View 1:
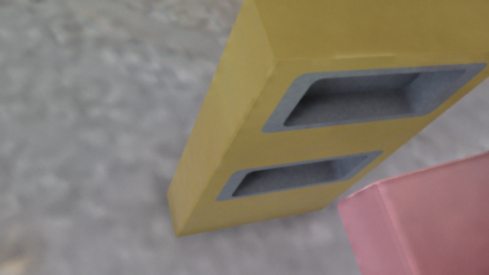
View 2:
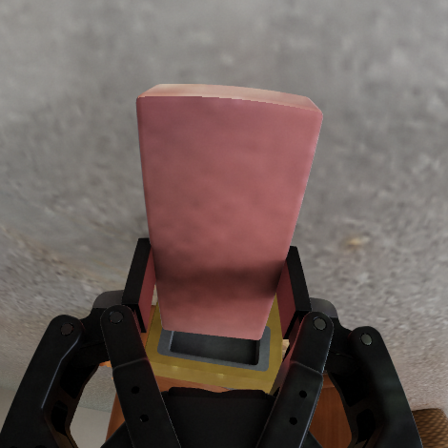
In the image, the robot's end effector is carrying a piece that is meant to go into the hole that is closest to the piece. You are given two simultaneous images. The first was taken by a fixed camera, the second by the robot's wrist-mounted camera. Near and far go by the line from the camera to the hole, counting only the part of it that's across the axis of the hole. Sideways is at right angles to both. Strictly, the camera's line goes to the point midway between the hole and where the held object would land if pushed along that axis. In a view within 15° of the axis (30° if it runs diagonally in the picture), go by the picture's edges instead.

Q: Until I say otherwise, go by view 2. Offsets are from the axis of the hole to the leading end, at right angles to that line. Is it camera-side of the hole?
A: Yes.

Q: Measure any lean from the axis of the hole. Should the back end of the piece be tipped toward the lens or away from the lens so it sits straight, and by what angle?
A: Toward the lens, 6°

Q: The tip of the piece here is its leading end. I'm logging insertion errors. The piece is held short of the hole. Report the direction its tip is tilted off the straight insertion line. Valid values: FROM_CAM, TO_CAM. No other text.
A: TO_CAM

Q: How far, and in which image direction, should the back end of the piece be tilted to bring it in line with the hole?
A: 5° to the right

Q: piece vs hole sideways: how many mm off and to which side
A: 5 mm, left
